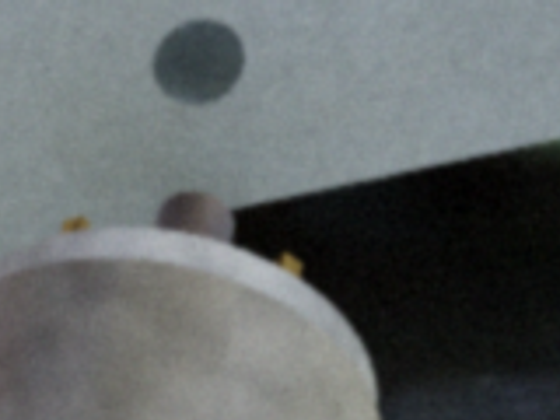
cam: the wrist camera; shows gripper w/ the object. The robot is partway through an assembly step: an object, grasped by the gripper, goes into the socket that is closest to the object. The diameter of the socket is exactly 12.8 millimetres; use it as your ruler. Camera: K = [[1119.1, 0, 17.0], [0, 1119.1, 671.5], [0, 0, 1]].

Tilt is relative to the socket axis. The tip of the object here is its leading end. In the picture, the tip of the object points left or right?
right
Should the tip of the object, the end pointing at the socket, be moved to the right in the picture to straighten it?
No
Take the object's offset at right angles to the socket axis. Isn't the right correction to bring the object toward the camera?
No
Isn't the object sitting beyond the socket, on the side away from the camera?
No
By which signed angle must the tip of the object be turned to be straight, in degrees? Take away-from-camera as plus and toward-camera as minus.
+4°
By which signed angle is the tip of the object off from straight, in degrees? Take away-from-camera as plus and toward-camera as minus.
-4°
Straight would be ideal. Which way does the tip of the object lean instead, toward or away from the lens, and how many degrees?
Toward the lens, 4°
